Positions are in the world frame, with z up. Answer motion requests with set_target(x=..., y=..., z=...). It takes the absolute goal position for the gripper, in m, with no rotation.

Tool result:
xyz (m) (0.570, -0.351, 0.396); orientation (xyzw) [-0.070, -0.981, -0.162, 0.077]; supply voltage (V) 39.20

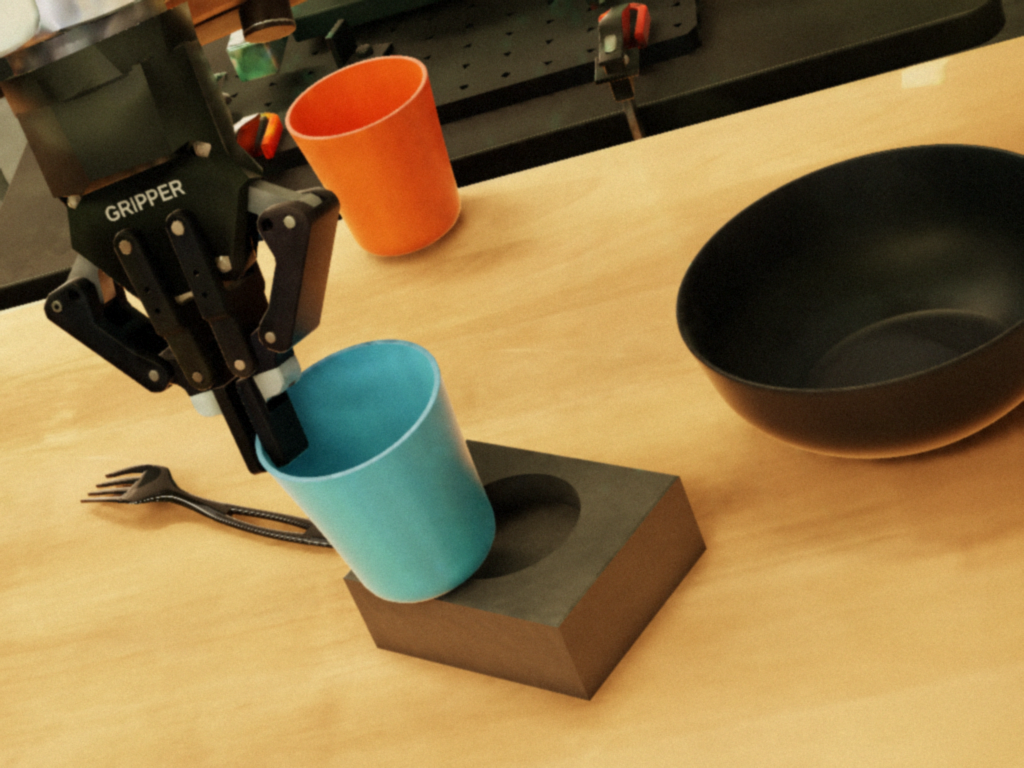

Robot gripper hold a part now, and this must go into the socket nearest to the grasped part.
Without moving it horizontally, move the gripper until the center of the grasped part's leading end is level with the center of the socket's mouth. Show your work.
Now at (0.570, -0.351, 0.396)
Move by (0.000, 0.000, -0.003)
x: 0.570 + 0.000 = 0.570
y: -0.351 + 0.000 = -0.351
z: 0.396 - 0.003 = 0.393
Answer: set_target(x=0.570, y=-0.351, z=0.393)
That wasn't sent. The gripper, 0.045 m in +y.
set_target(x=0.570, y=-0.306, z=0.396)
